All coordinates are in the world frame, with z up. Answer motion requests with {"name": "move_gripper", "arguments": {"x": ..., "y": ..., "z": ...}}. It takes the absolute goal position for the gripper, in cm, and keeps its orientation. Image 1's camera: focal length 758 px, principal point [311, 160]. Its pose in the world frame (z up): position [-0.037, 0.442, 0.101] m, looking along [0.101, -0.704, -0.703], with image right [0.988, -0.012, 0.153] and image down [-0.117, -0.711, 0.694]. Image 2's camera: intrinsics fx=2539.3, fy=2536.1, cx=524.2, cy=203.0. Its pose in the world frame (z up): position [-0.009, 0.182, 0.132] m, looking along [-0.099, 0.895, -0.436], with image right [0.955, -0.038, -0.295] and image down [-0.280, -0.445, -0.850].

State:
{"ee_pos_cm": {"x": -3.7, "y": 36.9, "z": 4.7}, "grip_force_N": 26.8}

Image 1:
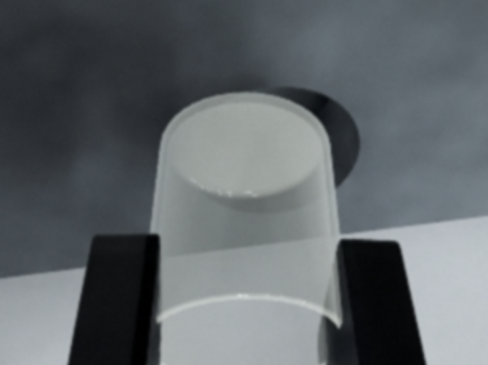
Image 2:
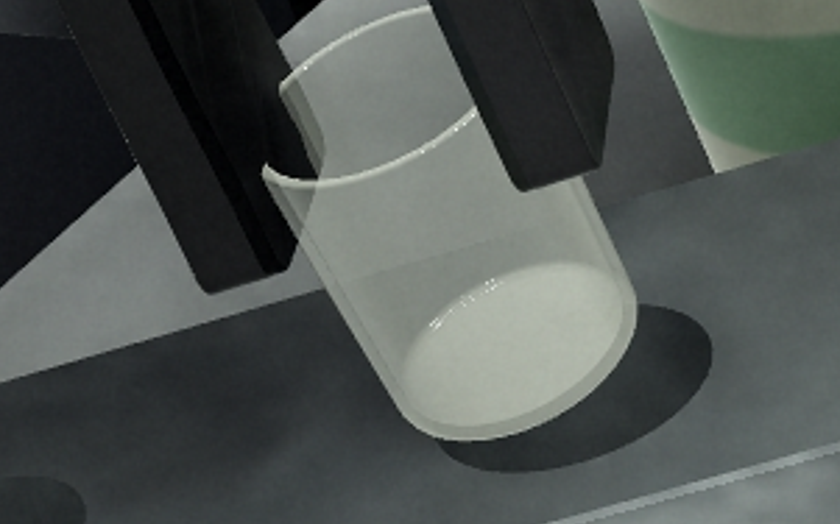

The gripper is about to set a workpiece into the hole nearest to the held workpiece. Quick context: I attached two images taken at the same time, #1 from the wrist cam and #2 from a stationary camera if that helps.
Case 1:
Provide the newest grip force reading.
26.8 N
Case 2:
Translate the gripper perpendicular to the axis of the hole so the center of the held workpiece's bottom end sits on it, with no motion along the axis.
{"name": "move_gripper", "arguments": {"x": -3.3, "y": 36.5, "z": 4.7}}
